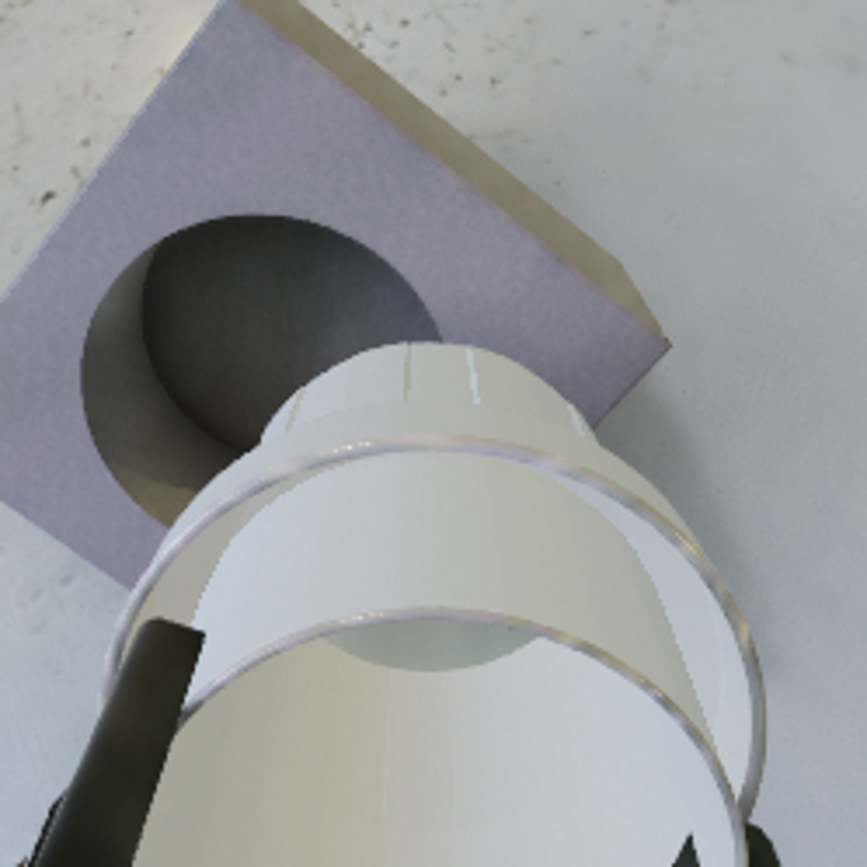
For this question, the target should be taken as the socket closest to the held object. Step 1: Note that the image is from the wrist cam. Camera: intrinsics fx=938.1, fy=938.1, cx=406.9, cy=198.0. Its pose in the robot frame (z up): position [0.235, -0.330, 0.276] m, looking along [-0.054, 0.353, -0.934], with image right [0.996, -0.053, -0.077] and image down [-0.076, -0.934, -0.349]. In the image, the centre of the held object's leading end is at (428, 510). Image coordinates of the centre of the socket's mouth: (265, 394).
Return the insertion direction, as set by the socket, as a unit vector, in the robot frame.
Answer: [0.00, 0.56, -0.83]
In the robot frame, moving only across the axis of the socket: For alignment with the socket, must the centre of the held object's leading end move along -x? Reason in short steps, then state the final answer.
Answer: Move right ≈ -32.2 mm, along [0.96, -0.24, -0.16]
Move to the far side ≈ 3.4 mm, along [-0.29, -0.79, -0.54]
x: -32.2 × 0.96 + 3.4 × -0.29 = -31.9 mm
Answer: yes
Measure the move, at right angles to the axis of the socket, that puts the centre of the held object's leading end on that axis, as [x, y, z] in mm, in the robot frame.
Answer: [-31.8, 5.1, 3.5]
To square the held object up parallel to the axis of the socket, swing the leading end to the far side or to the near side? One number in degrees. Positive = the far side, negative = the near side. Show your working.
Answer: If it were straight, the held object would be seen about 32° from end-on
It's seen about 31° from end-on
Its rear end leans 32 - 31 = 1° to the near side, so its leading end points to the far side
Answer: -1
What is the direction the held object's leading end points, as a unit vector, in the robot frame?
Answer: [-0.02, 0.54, -0.84]
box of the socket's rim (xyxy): [80, 215, 450, 558]
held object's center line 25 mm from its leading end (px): (429, 611)
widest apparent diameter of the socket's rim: 374 px
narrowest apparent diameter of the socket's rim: 339 px
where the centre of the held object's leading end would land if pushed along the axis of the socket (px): (430, 413)
